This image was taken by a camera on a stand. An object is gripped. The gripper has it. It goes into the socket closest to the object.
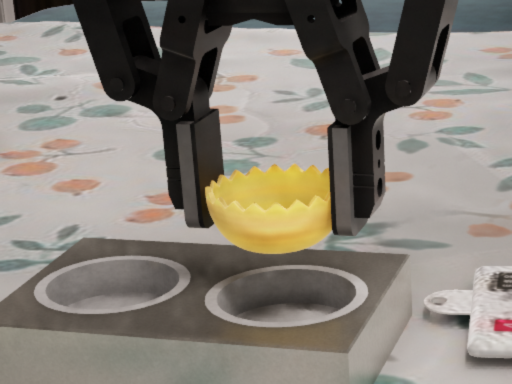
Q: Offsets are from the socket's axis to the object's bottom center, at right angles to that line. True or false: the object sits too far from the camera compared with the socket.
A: True
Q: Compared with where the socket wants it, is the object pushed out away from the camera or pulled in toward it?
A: Pushed out
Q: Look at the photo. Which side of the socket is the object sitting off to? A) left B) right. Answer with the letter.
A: A
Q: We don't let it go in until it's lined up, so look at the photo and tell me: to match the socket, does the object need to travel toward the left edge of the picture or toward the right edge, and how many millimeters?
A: Toward the right edge, 1.3 mm
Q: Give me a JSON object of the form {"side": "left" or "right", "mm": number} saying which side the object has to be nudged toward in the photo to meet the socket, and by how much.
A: {"side": "right", "mm": 1.3}
